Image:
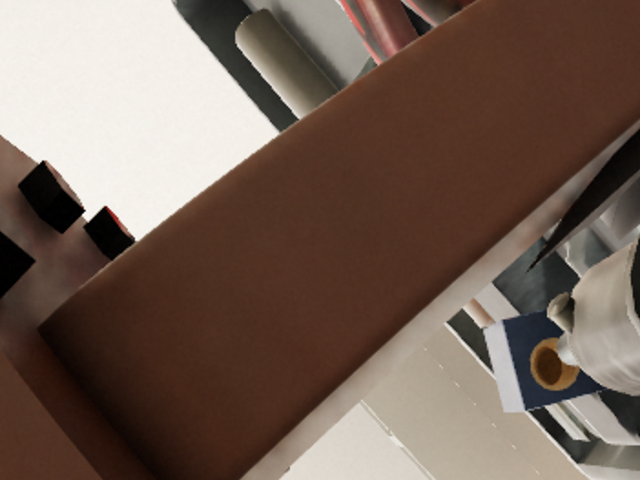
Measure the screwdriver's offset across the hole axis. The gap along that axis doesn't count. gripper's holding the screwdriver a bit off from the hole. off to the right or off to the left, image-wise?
to the right

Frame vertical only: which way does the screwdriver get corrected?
Toward the bottom
